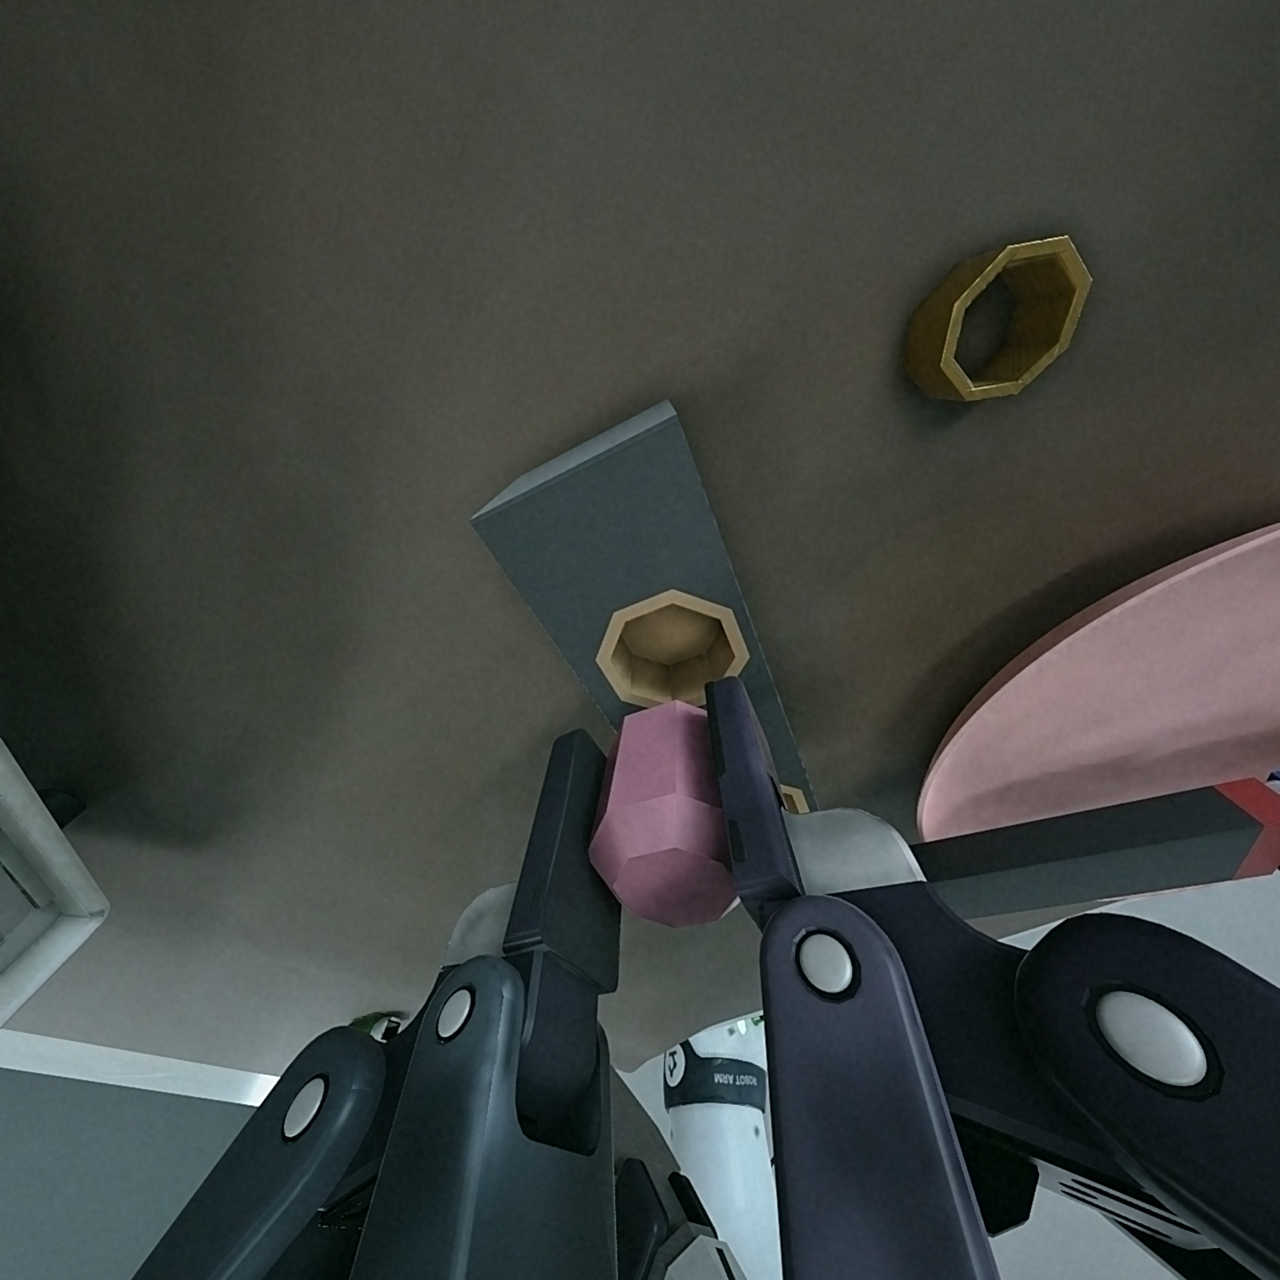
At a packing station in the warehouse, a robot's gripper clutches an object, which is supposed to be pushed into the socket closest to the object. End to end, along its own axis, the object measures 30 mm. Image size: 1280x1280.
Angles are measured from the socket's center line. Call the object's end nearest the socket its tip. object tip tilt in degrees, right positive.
3

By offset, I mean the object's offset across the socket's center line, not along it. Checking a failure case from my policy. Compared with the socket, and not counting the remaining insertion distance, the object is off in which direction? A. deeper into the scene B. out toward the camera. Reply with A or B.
A

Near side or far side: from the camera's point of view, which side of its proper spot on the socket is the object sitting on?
Far side

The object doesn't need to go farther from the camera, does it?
No, it doesn't.

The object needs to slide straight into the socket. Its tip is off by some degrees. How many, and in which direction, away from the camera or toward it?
9 degrees, away from the camera.

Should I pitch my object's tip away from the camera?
No.

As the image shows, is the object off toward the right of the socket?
No

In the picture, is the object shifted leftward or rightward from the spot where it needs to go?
It's shifted leftward.
